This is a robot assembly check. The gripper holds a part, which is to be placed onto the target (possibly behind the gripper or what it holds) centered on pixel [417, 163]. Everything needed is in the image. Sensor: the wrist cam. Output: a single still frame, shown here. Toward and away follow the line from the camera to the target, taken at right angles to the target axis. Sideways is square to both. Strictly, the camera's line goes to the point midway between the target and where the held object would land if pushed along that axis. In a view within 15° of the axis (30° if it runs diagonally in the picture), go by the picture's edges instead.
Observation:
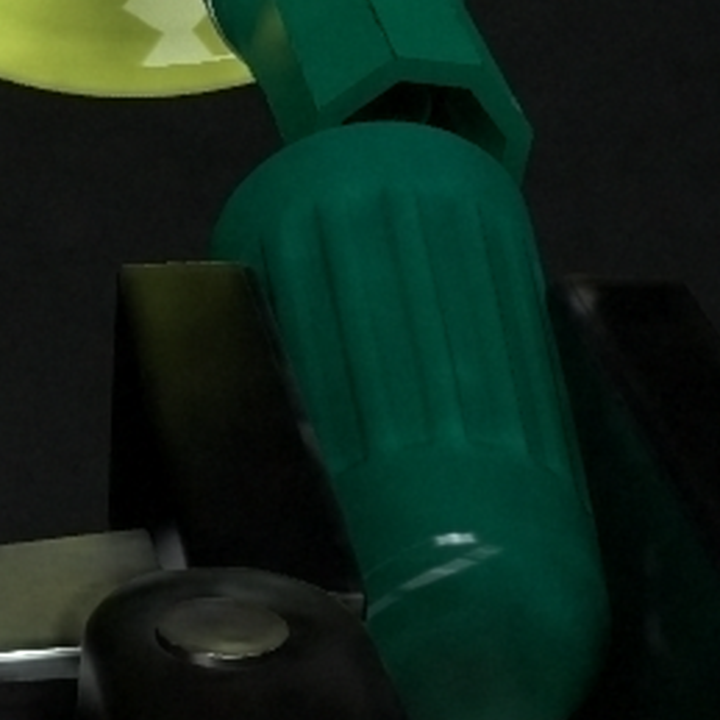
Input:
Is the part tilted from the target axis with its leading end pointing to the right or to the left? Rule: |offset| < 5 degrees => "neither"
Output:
Right
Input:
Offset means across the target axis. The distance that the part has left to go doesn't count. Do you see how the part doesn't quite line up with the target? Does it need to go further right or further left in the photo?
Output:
It needs to go further right.
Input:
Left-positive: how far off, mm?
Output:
4.5 mm
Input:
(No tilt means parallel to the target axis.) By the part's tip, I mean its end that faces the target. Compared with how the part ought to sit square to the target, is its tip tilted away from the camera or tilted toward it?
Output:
Toward it
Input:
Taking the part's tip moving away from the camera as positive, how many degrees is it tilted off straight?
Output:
-10°
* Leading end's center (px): x=365, y=253
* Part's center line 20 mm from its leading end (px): x=416, y=494
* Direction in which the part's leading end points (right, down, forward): [0.00, -0.62, 0.78]
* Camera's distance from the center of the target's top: 18.6 cm
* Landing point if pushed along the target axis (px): x=338, y=182
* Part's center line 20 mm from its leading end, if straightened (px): x=434, y=427
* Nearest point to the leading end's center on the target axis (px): x=449, y=232
